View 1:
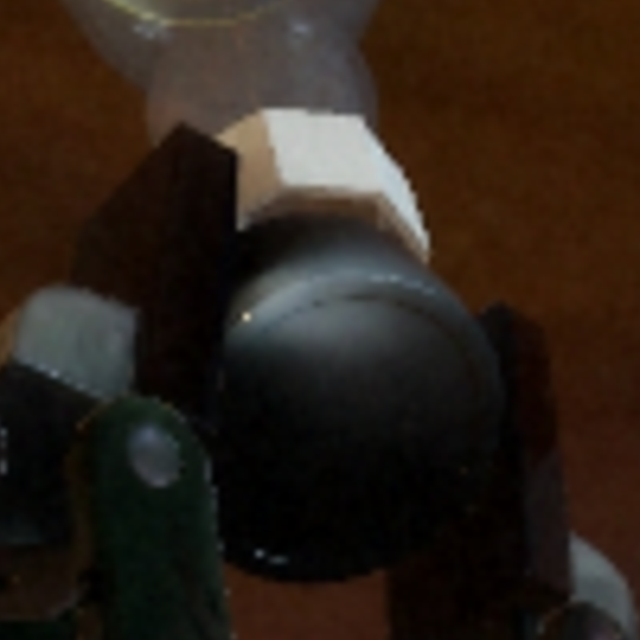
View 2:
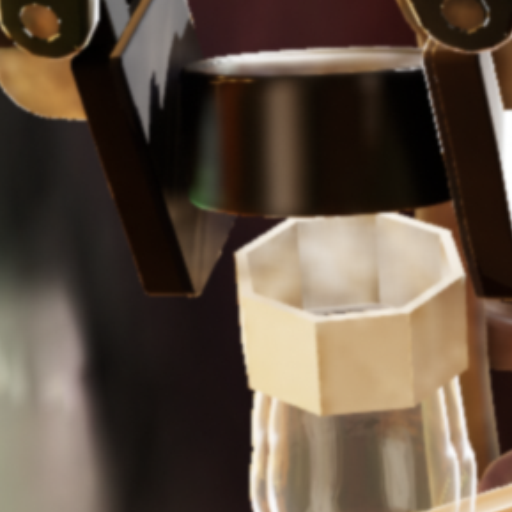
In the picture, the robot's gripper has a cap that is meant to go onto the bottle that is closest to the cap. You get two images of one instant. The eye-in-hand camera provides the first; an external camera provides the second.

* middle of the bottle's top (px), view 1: (302, 281)
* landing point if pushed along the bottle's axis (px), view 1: (279, 293)
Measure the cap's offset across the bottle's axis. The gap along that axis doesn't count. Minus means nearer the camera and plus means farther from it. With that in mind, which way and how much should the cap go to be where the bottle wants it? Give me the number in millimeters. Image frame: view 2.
+2.2 mm
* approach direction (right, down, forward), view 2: [0.10, 0.89, 0.45]
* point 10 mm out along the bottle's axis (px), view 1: (318, 343)
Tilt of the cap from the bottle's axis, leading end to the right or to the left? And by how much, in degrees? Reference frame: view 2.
left, 1°
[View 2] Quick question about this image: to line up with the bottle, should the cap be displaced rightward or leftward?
It should be displaced rightward.
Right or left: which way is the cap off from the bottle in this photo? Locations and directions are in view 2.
It's off to the left.
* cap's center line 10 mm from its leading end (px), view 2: (323, 117)
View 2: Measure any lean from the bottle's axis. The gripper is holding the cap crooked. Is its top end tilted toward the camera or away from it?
away
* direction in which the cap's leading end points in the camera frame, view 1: [-0.27, -0.41, 0.87]
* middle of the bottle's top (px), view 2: (347, 262)
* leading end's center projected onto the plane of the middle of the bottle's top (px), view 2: (331, 271)
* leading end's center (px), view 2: (327, 197)
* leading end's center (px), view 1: (295, 358)
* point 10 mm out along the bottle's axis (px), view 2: (343, 192)
